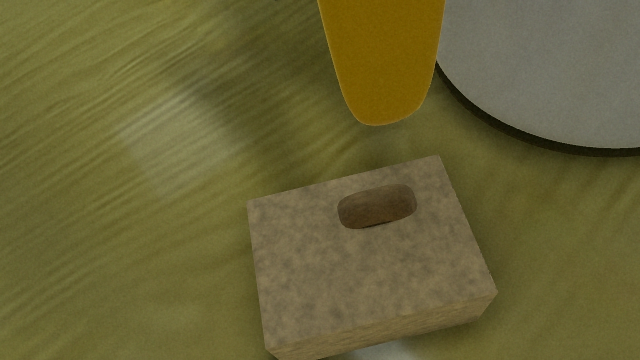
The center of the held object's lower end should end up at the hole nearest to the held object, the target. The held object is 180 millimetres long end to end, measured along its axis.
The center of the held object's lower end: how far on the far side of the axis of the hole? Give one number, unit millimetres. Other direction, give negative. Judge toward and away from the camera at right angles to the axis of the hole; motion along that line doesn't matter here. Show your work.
Bottom at (387,117), hole at (376,206)
Gap along the axis ≈ 32.7 mm
Pushed straight in, it lands at (386,188)
Its miss has a component of 17.8 px away from the camera
Scale that way ≈ 3.06 px/mm
Offset = 17.8 / 3.06 = 5.8 mm
Answer: 5.8

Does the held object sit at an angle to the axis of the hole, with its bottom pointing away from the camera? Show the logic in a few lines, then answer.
If it were straight, the held object would be seen about 39° from end-on
It's seen about 41° from end-on
Its upper end leans 41 - 39 = 2° away from the camera, so its bottom points towards the camera
Answer: No
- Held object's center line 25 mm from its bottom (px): (383,25)
